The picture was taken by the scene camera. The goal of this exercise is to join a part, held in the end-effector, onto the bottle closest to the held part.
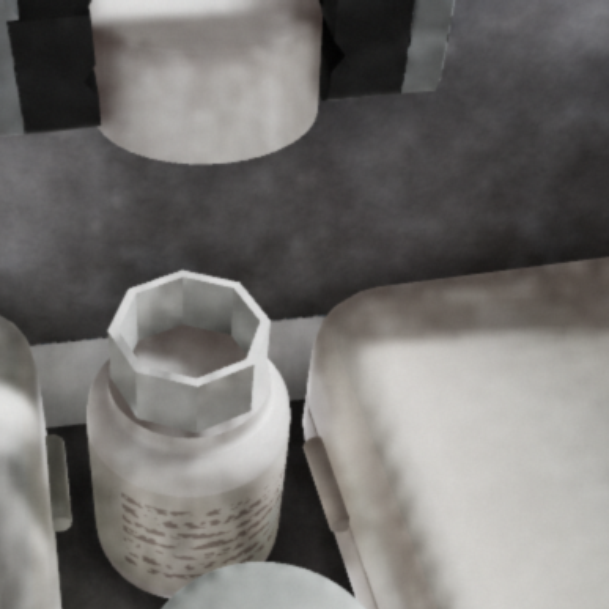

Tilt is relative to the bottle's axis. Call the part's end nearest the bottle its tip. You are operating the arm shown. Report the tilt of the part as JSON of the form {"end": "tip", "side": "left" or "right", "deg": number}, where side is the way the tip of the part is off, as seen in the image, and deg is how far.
{"end": "tip", "side": "right", "deg": 2}
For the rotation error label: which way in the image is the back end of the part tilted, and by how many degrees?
Left, 2°
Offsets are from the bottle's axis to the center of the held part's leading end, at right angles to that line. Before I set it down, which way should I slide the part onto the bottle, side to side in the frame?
Left
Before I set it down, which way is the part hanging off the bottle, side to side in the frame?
Right
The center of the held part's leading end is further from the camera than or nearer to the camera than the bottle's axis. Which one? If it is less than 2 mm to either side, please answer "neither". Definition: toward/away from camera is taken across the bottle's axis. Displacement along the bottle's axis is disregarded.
further
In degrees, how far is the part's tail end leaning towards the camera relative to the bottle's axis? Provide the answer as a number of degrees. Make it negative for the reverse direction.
-8
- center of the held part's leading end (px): (205, 109)
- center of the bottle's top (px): (189, 325)
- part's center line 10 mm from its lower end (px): (204, 36)
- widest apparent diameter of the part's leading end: 223 px
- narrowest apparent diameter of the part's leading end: 105 px
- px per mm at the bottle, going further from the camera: 4.8
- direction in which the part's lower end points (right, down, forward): [0.02, 0.76, 0.65]
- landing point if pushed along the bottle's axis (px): (201, 290)
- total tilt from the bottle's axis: 8°
